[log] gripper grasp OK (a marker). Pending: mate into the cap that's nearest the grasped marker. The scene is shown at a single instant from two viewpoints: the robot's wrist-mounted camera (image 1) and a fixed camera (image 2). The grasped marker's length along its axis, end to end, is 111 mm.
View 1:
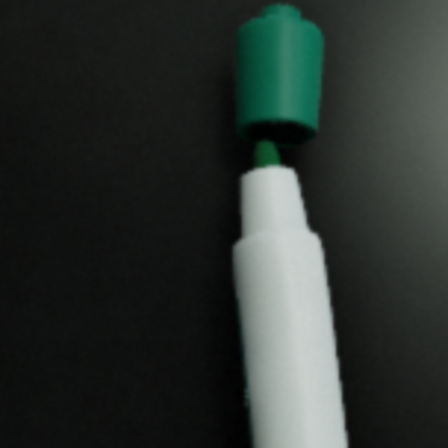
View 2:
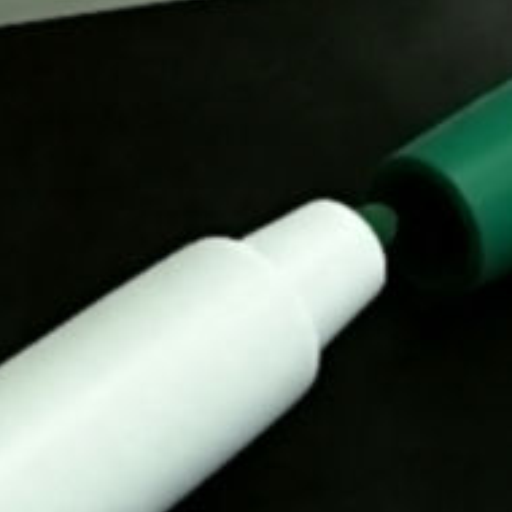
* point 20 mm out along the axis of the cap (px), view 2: (269, 315)
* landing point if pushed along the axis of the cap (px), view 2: (404, 207)
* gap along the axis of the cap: 3 mm
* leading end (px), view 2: (385, 217)
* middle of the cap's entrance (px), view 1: (276, 134)
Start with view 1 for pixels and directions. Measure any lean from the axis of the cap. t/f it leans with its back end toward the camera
true
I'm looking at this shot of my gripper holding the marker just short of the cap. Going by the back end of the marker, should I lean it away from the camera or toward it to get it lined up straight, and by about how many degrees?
Away from the camera, 2°
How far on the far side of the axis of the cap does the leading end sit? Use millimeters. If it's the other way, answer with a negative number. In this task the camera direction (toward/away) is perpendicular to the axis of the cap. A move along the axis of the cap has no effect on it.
-1
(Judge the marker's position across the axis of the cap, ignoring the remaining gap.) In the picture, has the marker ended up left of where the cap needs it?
Yes
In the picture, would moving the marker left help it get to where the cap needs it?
No
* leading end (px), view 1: (264, 143)
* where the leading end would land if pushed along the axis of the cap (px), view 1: (264, 131)
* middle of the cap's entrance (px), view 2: (420, 229)
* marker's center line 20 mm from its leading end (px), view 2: (255, 313)
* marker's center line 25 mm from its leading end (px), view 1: (278, 262)
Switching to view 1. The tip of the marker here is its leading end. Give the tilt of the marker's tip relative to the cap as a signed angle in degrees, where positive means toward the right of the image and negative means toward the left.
-9°
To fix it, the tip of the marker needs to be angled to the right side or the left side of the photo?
It needs to be angled to the right side.
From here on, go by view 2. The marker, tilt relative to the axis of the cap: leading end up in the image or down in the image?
up
